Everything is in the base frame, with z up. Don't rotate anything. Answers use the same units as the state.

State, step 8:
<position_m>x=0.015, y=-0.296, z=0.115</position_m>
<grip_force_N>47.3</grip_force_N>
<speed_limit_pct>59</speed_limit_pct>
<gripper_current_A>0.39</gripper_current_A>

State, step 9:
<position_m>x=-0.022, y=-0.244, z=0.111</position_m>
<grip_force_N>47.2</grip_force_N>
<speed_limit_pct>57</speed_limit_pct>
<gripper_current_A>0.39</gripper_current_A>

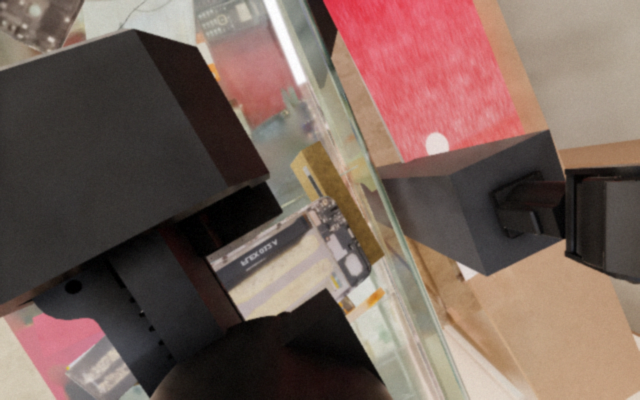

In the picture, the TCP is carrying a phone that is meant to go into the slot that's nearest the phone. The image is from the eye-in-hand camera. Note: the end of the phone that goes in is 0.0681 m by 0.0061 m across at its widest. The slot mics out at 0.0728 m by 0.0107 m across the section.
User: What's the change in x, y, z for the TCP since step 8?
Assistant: x=-0.037, y=0.052, z=-0.004
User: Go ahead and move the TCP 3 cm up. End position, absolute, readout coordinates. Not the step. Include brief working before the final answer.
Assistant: Now at x=-0.022, y=-0.244, z=0.111
Move by x=0.000, y=0.000, z=0.030
x: -0.022 + 0.000 = -0.022
y: -0.244 + 0.000 = -0.244
z: 0.111 + 0.030 = 0.141
=> x=-0.022, y=-0.244, z=0.141
